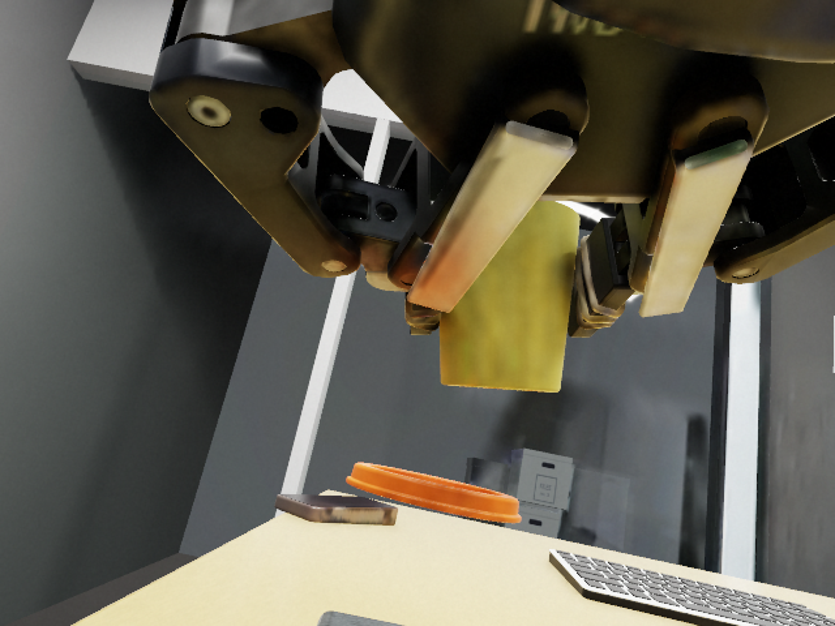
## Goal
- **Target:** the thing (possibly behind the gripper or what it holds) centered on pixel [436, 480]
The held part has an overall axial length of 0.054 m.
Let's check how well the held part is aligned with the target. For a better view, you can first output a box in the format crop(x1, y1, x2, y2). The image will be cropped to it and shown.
crop(240, 146, 720, 626)
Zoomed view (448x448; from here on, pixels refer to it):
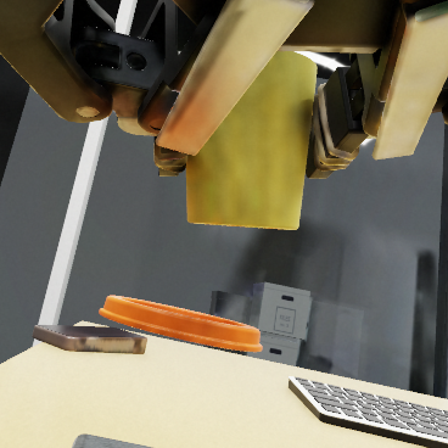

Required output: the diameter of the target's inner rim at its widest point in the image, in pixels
123

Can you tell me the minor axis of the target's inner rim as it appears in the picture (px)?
6

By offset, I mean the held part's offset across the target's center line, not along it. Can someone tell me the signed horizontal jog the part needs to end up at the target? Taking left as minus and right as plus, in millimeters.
-13.9 mm

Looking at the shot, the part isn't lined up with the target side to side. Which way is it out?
Right

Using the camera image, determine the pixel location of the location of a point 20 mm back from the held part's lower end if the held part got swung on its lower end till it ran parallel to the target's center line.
(251, 168)

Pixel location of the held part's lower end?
(241, 226)

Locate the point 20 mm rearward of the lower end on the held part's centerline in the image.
(244, 166)

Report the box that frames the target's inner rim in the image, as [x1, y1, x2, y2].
[123, 299, 244, 326]

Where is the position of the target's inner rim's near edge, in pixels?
(179, 314)

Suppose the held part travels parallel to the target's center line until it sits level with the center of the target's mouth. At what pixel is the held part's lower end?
(226, 321)

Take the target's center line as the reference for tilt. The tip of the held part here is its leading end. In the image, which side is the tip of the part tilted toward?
Right

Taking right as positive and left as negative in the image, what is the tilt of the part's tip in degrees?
7°

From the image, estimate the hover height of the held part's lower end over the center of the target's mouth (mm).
30.5

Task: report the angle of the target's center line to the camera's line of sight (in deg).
88

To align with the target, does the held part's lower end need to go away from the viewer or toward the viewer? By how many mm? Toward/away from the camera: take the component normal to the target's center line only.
Unclear from this view: somewhere between 22.0 mm toward and 5.0 mm away. A closer look or another angle would help.

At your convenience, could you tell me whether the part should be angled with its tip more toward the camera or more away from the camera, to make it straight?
Toward

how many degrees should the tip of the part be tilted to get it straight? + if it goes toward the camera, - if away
+7°
